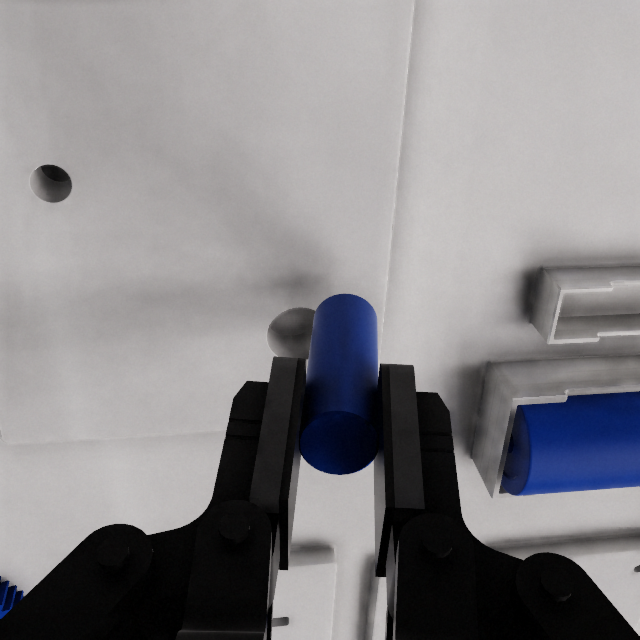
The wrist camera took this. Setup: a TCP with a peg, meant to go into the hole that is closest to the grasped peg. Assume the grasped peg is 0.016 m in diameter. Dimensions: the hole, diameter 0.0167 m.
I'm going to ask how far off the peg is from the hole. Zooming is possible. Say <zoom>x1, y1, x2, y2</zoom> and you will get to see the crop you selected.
<zoom>190, 160, 510, 480</zoom>
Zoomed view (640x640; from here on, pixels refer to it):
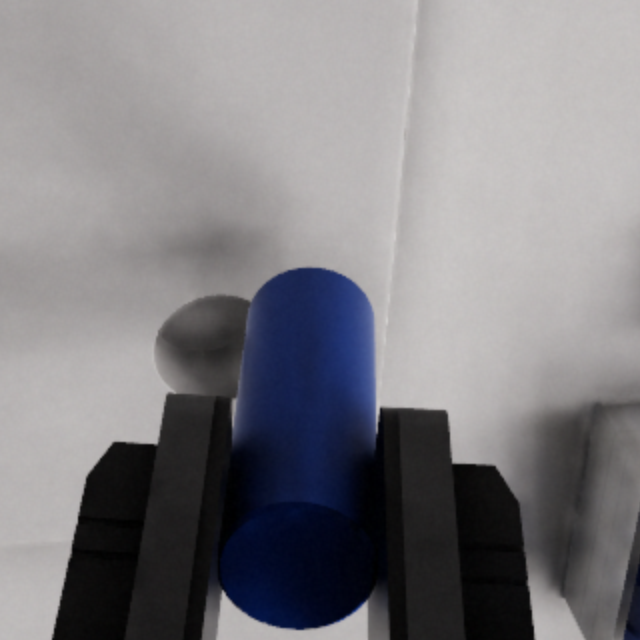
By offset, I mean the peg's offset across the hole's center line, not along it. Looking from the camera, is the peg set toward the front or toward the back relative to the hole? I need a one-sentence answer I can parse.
It is set toward the front.
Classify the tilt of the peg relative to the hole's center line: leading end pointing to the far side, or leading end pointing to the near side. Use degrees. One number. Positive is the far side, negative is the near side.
+4
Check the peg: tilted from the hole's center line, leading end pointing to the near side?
No
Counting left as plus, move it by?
13 mm
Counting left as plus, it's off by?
-13 mm
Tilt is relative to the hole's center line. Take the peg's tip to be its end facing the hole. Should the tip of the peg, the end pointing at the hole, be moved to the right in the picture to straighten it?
No
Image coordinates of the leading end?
(311, 321)
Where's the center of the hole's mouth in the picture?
(216, 350)
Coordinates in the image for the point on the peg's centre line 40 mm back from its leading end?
(299, 514)
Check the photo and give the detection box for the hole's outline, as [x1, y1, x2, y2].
[154, 296, 277, 402]
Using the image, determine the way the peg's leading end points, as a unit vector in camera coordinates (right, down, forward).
[0.06, -0.50, 0.87]
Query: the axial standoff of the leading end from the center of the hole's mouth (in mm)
12 mm
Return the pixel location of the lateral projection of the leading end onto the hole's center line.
(228, 398)
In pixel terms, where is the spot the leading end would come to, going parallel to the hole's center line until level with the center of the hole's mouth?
(294, 276)
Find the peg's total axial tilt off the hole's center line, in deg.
12°
